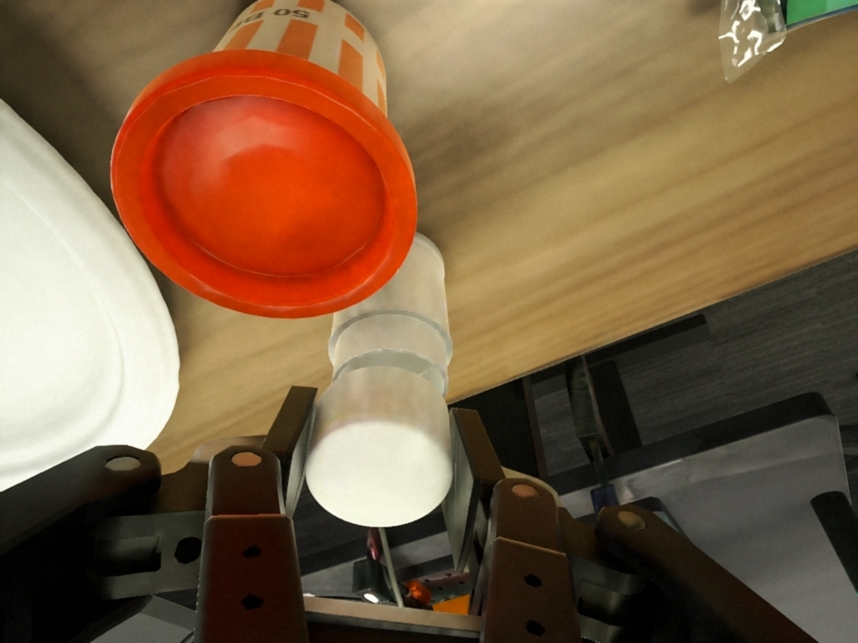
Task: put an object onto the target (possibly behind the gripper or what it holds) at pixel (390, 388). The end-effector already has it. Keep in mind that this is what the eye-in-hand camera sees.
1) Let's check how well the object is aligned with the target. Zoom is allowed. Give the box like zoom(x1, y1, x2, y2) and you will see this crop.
zoom(210, 310, 480, 580)
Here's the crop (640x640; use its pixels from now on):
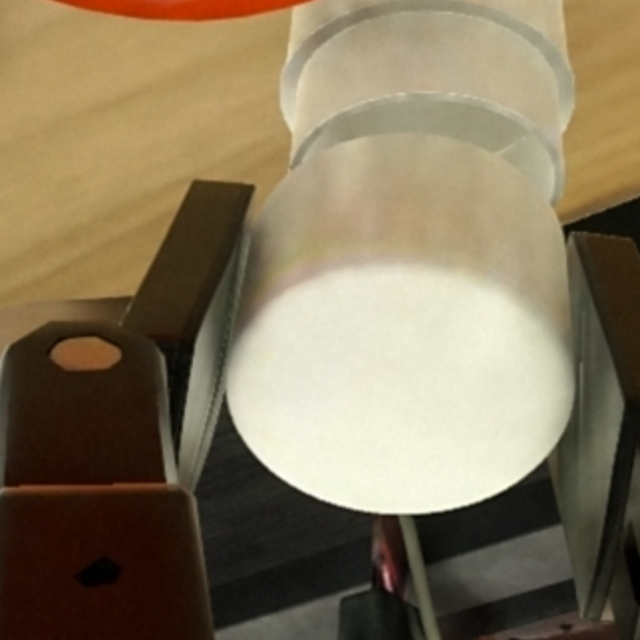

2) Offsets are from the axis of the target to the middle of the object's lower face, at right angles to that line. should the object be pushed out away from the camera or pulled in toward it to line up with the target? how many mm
pulled in toward the camera, 1.5 mm

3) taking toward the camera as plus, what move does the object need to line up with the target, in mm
+1.5 mm

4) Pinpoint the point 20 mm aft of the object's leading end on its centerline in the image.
(399, 402)

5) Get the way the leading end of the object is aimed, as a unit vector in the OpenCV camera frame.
[-0.03, -0.51, 0.86]

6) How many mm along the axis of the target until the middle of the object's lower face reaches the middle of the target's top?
8.7 mm

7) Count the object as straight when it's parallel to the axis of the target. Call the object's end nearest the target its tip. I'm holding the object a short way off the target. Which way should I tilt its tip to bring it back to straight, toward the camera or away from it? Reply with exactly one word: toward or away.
toward

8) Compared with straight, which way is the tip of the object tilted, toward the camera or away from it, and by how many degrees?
Away from the camera, 15°

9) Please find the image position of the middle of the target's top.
(426, 185)

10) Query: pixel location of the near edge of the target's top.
(429, 92)

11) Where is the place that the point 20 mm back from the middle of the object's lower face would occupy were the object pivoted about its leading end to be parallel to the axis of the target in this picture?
(403, 437)

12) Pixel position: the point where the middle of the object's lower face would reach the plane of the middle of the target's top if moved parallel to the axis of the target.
(410, 193)

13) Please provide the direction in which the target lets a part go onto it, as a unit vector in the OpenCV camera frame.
[-0.03, -0.71, 0.70]

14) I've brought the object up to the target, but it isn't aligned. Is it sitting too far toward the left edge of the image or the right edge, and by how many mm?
The left edge, 1.7 mm

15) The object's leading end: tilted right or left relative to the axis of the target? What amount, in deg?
right, 1°

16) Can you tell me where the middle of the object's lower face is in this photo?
(408, 260)
